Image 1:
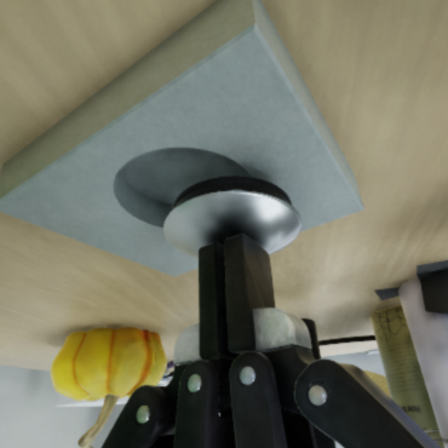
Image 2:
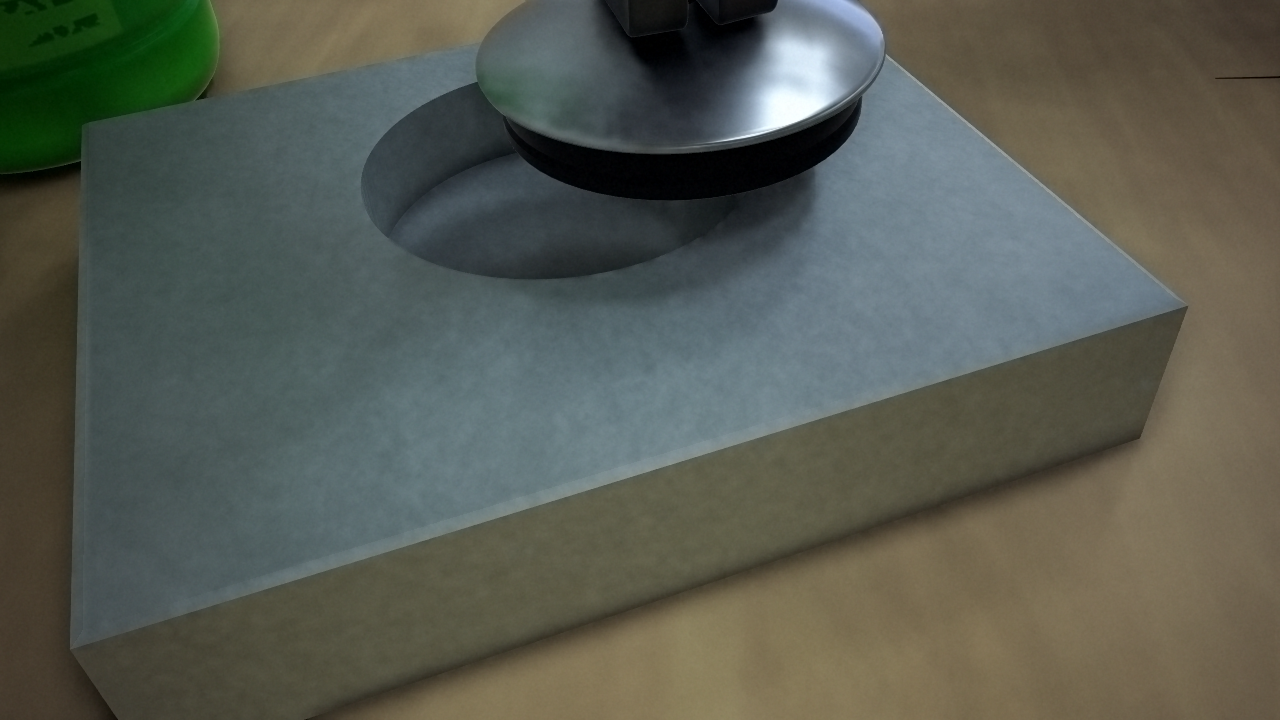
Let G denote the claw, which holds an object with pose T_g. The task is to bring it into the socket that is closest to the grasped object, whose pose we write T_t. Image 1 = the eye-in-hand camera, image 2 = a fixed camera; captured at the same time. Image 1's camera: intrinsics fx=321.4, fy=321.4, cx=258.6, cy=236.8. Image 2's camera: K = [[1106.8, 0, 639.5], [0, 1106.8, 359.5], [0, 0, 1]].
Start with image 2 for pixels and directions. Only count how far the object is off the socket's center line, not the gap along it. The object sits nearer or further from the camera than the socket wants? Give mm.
Nearer, 4.5 mm.
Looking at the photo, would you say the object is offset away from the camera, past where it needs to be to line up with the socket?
No
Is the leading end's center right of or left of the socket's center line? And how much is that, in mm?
Right, 16.8 mm
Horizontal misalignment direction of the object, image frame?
right
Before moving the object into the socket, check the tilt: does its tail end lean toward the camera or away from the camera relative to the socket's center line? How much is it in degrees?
Away, 1 degree
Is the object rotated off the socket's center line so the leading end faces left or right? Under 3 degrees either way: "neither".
neither
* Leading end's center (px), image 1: (233,214)
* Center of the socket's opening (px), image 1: (187,196)
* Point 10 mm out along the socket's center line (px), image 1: (187,218)
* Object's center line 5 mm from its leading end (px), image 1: (233,225)
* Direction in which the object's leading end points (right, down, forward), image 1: [-0.08, -0.87, 0.48]
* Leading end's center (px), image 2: (680,104)
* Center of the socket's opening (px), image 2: (558,158)
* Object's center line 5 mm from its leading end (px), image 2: (679,68)
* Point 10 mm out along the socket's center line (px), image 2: (551,93)
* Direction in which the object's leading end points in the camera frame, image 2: [0.06, 0.75, 0.66]
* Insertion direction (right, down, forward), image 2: [0.05, 0.74, 0.67]
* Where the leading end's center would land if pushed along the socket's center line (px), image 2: (682,167)
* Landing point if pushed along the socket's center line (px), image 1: (231,193)
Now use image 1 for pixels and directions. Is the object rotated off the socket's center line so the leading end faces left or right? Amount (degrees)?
Right, 1 degree
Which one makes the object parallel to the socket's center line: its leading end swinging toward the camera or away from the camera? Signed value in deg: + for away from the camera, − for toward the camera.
-1
